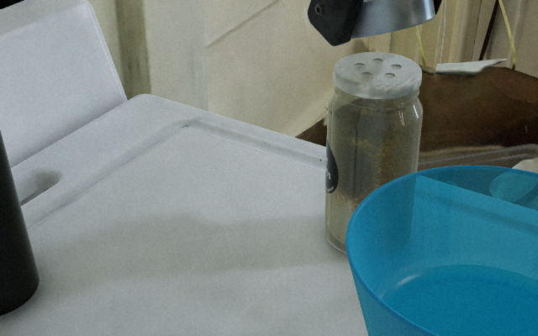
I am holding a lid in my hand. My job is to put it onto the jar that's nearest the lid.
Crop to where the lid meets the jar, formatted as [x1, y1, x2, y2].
[280, 0, 470, 190]
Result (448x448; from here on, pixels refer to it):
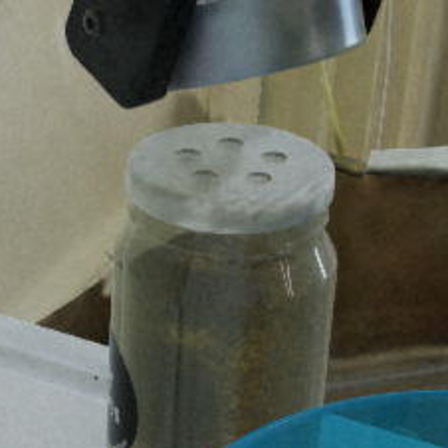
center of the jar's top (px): (230, 161)
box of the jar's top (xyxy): [127, 120, 334, 206]
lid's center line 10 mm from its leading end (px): (233, 11)
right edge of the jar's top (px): (336, 166)
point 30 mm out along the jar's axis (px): (241, 6)
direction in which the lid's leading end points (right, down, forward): [0.21, 0.95, 0.25]
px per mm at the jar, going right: 5.4
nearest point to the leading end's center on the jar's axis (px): (236, 69)
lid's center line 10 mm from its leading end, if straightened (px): (247, 13)
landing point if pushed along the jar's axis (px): (237, 157)

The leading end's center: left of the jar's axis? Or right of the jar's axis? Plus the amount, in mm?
1 mm right

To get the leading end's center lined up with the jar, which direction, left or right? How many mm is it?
1 mm left

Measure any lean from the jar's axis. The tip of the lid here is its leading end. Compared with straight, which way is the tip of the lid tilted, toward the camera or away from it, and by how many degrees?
Toward the camera, 15°

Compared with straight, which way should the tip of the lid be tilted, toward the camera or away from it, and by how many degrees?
Away from the camera, 15°

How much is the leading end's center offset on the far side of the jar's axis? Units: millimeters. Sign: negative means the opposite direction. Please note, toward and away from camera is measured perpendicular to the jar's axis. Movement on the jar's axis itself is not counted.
+2
